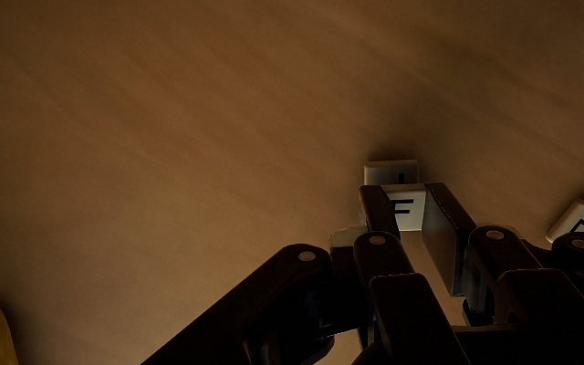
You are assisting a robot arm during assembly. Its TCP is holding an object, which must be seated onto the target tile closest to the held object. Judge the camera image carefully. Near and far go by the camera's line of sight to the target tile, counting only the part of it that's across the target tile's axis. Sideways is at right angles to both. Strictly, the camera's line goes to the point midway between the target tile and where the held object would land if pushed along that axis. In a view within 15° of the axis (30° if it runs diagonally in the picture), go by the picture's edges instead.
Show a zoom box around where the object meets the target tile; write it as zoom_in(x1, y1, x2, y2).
zoom_in(310, 140, 450, 280)
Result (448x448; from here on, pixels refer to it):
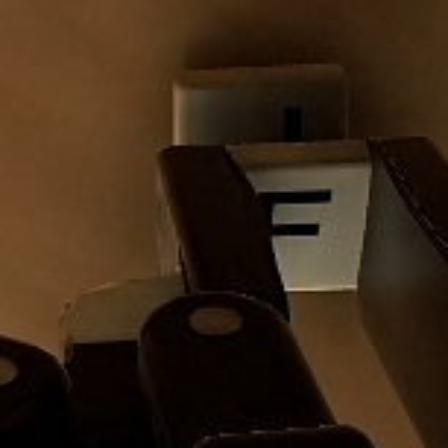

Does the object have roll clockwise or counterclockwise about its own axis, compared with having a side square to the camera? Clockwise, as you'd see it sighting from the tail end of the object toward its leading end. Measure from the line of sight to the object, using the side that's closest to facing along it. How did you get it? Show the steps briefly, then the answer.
Across its leading end, its midline runs from (198, 210) to (371, 203)
Square to the camera, that would run from (200, 228) to (370, 184)
So it's rolled about 17° clockwise
So: clockwise

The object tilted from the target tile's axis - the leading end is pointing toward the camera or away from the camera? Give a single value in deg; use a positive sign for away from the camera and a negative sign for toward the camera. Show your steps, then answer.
If it were straight, the object would be seen about 27° from end-on
It's seen about 42° from end-on
Its tail end leans 42 - 27 = 15° away from the camera, so its leading end points toward the camera
So: -15

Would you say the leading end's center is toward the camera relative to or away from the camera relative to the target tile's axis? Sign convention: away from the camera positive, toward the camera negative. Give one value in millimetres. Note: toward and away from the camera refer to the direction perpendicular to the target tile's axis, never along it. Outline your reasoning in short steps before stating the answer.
Leading end at (284, 206), target tile at (263, 156)
Gap along the axis ≈ 3.9 mm
Pushed straight on, it lands at (278, 192)
Its miss has a component of 38.5 px away from the camera
Scale that way ≈ 8.16 px/mm
Offset = 38.5 / 8.16 = 4.7 mm
So: 4.7

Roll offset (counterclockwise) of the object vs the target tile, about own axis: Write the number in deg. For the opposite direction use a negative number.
-1
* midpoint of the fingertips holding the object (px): (288, 223)
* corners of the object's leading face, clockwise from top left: (203, 142), (382, 134), (361, 267), (193, 273)
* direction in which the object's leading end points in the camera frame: [-0.01, -0.61, 0.80]
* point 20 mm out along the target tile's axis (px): (299, 234)
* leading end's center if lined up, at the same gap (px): (269, 170)
